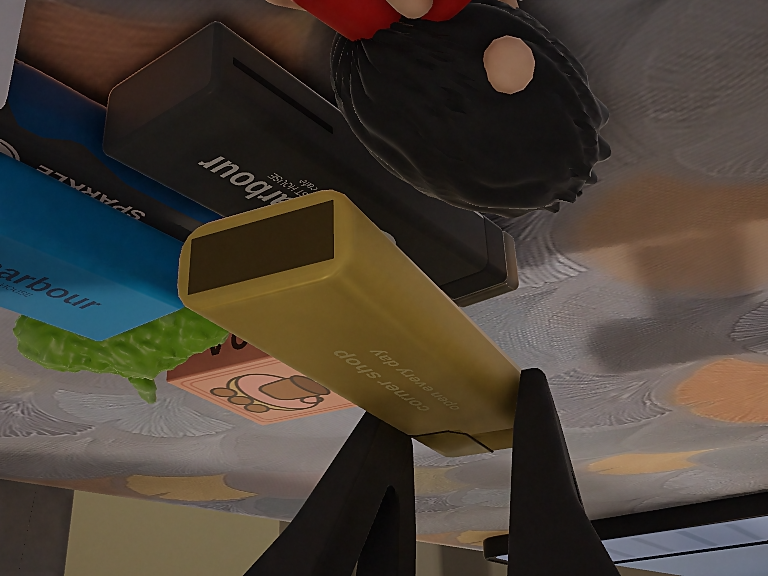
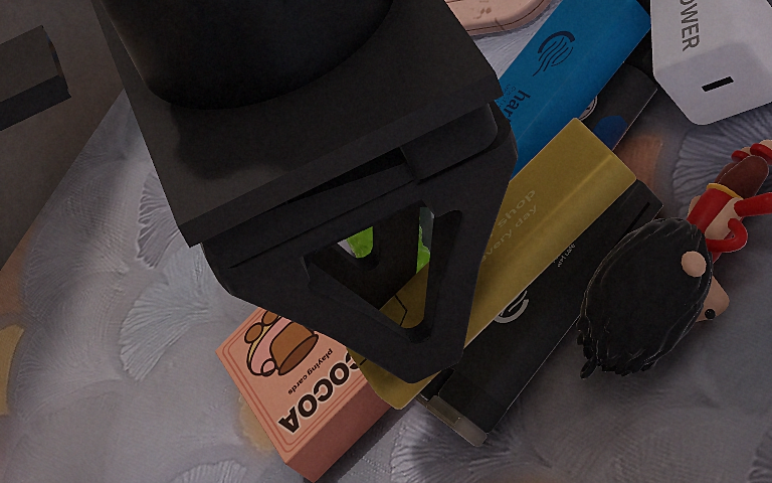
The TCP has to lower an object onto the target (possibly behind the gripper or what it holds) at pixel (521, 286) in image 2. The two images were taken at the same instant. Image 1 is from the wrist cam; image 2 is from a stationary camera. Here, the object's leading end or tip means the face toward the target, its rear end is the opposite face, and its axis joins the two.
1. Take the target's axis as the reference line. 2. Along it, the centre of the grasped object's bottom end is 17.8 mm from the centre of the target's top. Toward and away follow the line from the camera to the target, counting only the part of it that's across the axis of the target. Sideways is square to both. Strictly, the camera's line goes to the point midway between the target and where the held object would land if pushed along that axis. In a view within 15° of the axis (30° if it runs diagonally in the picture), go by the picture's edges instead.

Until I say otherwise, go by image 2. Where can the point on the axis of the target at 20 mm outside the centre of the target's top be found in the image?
(479, 248)
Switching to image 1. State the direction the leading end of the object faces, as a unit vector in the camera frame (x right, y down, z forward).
[-0.03, -0.90, 0.42]
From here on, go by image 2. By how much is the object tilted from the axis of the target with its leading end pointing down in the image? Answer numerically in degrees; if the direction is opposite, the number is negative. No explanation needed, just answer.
-1
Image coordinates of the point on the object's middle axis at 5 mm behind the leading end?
(489, 265)
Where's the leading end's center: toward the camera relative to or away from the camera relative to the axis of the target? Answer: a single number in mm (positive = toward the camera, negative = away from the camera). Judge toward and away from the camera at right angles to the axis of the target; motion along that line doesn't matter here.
10
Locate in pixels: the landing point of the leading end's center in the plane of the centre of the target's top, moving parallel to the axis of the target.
(537, 309)
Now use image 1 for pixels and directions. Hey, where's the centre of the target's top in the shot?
(341, 233)
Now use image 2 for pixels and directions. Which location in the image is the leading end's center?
(500, 275)
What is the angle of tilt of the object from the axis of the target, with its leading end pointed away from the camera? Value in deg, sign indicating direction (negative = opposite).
-1
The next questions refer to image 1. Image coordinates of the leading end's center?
(401, 320)
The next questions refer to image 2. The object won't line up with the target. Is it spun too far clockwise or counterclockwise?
It's spun 12° too far clockwise.
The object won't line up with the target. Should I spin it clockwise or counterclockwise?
Spin it 12° counterclockwise.
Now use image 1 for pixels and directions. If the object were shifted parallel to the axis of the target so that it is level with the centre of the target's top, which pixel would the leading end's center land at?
(396, 220)
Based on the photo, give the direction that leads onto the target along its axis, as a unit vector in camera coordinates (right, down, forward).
[-0.04, -0.90, 0.44]
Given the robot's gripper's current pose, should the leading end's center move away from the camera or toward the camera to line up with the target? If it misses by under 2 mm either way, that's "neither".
away
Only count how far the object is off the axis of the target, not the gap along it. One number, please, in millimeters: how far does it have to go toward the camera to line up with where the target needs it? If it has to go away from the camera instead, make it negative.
-4 mm
